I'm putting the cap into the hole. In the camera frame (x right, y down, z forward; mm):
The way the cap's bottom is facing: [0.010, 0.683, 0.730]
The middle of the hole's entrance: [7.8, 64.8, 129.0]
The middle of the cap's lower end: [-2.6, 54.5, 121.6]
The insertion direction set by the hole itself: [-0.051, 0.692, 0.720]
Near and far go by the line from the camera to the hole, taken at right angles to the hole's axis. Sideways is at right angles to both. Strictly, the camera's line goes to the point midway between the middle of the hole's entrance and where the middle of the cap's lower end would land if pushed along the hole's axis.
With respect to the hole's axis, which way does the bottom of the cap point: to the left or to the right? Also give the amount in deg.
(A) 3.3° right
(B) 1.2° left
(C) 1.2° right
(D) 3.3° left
A
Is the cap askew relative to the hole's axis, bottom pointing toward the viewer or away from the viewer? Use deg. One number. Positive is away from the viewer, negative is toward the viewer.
1.5
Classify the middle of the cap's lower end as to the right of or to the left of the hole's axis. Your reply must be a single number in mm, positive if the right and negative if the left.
-11
